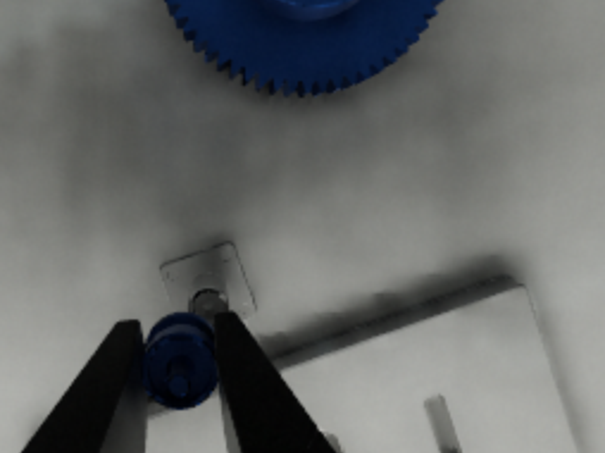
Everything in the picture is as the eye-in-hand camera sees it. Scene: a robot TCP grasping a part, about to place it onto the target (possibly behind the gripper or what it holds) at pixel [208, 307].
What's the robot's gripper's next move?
Swing the part's rear end 2° away from the camera, pivoting on its leading end. Shift the part 4.6 mm right and 8.1 mm toward the camera. Then slide it straight on.

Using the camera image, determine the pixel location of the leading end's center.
(182, 348)

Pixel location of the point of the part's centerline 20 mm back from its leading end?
(179, 381)

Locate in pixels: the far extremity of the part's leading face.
(180, 384)

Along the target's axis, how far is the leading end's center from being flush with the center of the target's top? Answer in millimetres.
Hard to tell when looking along the axis: roughly 0 to 9 mm. A look from the side would help.

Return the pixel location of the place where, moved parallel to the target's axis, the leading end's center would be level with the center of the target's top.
(183, 346)
